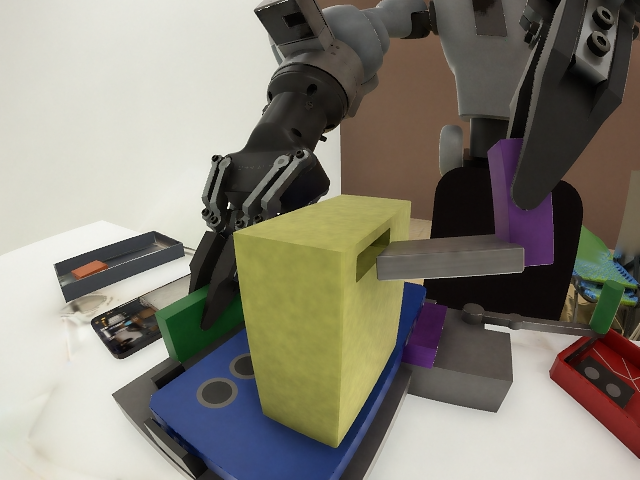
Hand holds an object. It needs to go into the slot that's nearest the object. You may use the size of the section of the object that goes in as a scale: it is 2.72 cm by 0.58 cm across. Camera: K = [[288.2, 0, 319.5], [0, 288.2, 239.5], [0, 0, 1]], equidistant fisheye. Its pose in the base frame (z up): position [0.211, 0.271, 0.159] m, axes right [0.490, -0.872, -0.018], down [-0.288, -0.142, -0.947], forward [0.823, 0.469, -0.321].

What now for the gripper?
Tilt the object's back end 13 degrees toward the bottom of the picture and 5 degrees nearer to the camera, pivoting on its leading end. Roll it 10 degrees anticlockwise, as seen from its back end. Move the object 1.4 mm toward the top of the picture and 2.1 mm further from the camera. Then slide it straight in.

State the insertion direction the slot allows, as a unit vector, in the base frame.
[0.00, 1.00, 0.00]

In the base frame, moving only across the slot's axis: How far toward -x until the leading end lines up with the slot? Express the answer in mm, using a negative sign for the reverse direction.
-2.4

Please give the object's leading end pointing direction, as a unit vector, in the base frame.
[-0.17, 0.97, -0.17]

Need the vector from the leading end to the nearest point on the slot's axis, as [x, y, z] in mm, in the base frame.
[2.4, 0.0, 0.5]

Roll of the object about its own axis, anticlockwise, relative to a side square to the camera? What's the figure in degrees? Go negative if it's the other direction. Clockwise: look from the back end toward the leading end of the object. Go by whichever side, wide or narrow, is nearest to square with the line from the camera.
+10

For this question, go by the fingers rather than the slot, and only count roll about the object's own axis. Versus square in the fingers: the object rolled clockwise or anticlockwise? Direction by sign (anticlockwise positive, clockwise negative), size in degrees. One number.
+1

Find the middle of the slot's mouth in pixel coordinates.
(375, 251)

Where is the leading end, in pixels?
(384, 258)

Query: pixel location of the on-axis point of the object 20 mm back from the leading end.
(458, 253)

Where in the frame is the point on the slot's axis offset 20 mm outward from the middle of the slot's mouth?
(446, 263)

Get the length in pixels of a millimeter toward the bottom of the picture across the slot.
3.6

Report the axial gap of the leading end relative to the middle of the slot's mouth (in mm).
3.4 mm

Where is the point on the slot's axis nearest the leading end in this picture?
(387, 253)

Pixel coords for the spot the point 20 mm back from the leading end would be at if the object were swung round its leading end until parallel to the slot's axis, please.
(458, 270)

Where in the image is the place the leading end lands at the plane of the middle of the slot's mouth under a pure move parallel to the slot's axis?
(372, 256)

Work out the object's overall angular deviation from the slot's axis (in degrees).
14 degrees
